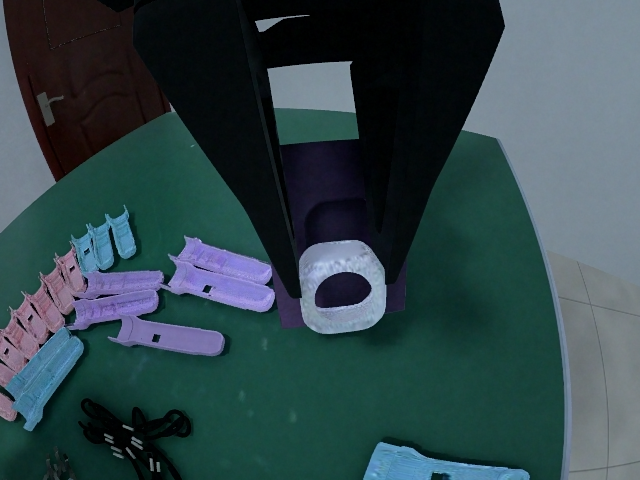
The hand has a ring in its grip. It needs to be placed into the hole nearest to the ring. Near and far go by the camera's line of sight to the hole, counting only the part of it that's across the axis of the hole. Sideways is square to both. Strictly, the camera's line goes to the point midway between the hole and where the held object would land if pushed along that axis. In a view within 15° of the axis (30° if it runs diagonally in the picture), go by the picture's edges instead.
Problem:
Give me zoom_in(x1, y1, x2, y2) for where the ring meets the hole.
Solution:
zoom_in(220, 140, 440, 360)
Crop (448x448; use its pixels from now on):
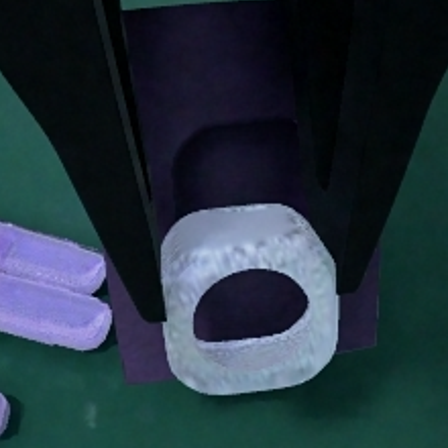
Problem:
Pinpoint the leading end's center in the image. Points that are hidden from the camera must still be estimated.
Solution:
(240, 279)
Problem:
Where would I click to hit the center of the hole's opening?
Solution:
(250, 195)
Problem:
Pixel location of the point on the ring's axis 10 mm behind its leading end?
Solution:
(248, 307)
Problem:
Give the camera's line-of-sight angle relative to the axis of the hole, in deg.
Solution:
20
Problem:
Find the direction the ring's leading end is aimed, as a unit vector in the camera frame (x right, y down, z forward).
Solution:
[-0.06, -0.31, 0.95]
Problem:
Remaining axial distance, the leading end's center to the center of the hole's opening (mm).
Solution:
15 mm
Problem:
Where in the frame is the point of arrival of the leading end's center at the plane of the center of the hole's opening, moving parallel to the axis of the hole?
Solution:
(225, 246)
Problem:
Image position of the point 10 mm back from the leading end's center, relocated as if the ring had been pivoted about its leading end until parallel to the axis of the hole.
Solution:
(252, 306)
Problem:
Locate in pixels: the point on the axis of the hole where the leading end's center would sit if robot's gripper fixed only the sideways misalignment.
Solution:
(269, 221)
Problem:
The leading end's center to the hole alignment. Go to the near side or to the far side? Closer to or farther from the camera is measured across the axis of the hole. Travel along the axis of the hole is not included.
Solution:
Near side
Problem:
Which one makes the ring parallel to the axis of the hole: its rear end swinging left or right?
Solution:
Right
